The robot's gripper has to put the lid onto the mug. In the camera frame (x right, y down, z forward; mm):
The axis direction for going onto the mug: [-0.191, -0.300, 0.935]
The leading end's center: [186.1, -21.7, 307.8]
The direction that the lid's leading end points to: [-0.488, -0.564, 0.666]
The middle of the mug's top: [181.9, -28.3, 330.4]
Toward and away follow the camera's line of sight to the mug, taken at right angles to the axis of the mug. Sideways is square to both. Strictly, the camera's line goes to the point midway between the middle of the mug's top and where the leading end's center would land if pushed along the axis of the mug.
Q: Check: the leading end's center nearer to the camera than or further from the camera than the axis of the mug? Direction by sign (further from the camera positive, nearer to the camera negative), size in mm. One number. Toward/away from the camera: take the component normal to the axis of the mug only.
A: -1
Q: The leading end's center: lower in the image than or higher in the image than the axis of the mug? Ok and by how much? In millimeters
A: 1 mm higher
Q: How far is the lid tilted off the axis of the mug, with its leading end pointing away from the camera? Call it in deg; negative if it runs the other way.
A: -25
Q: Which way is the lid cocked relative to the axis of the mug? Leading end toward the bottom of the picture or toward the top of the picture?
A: up
